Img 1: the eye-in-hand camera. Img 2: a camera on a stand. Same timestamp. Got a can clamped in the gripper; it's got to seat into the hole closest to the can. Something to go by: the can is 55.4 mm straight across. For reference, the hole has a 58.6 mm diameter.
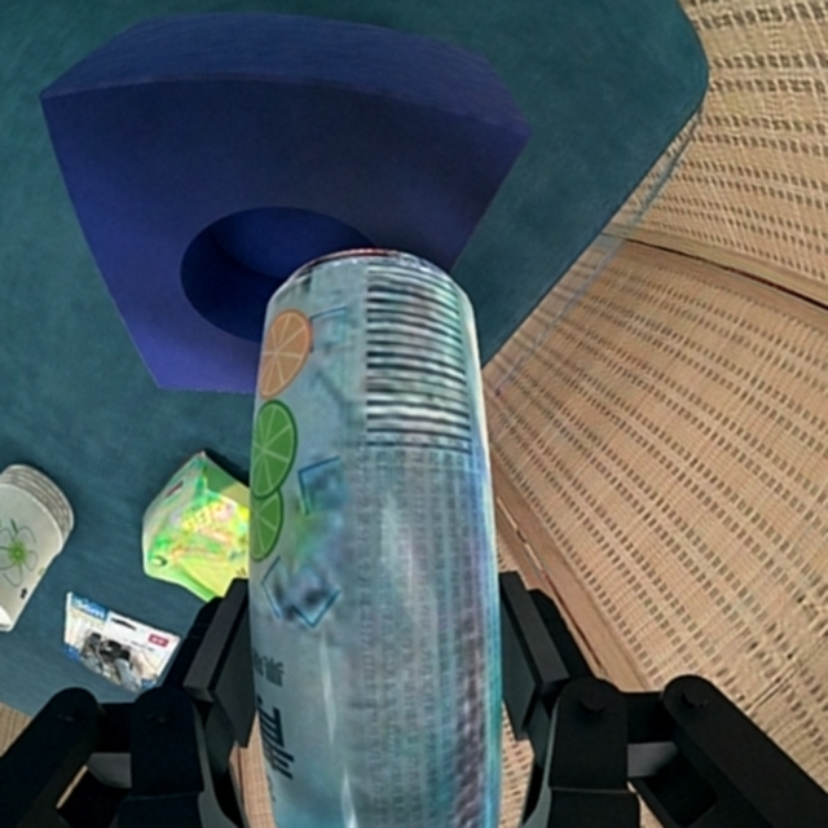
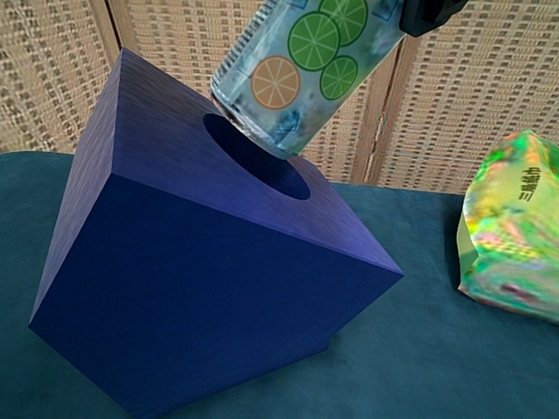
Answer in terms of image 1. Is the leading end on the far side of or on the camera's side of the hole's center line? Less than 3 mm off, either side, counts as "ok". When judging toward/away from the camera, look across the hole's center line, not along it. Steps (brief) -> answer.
Image 1: leading end at (369,307), hole at (284,290)
Image 2: leading end at (249,127), hole at (260,155)
Let g be the gap along the axis, d the offset away from image 1's camera, and s the offset to the right in image 1
s ≈ 23.8 mm
In image 1 it looks 1.4 mm out along the axis: 0.78 g + 0.63 d - 0.09 s = 1.4
In image 2 it looks -12.9 mm across the axis (right is positive): 0.8 d - 0.6 s = -12.9
Solving: g = 3.1 mm, d = 1.7 mm
Final answer: ok
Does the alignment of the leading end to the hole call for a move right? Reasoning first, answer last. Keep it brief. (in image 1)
Leading end at (369,307), hole at (284,290)
Gap along the axis ≈ 3.0 mm
Pushed straight in, it lands at (369,299)
Its miss has a component of 86.2 px right
Scale that way ≈ 3.62 px/mm
Offset = 86.2 / 3.62 = 23.8 mm
Final answer: no
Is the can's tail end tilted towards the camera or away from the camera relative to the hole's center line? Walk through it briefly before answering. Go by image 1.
Leading end at (369,307)
50 mm back along its center line: (370,492)
If it were straight, that would be at (372,489)
The difference has a component of 3.2 px away from the camera
At about 1.03 px/mm, that's 3.2 / 1.03 = 3.1 mm
Its tail end leans asin(3.1 / 50) = 4° that way, so its leading end points towards the camera
Final answer: away
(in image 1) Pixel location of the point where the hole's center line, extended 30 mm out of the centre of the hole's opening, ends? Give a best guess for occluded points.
(272,389)
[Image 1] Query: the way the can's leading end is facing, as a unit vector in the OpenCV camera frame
[-0.04, -0.95, 0.32]
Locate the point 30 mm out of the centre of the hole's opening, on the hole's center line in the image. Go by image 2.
(302,99)
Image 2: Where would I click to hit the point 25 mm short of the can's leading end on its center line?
(282,86)
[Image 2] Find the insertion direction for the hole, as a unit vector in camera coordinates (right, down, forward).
[-0.61, 0.71, 0.35]
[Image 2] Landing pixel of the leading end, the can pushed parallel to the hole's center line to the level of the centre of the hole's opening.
(246,131)
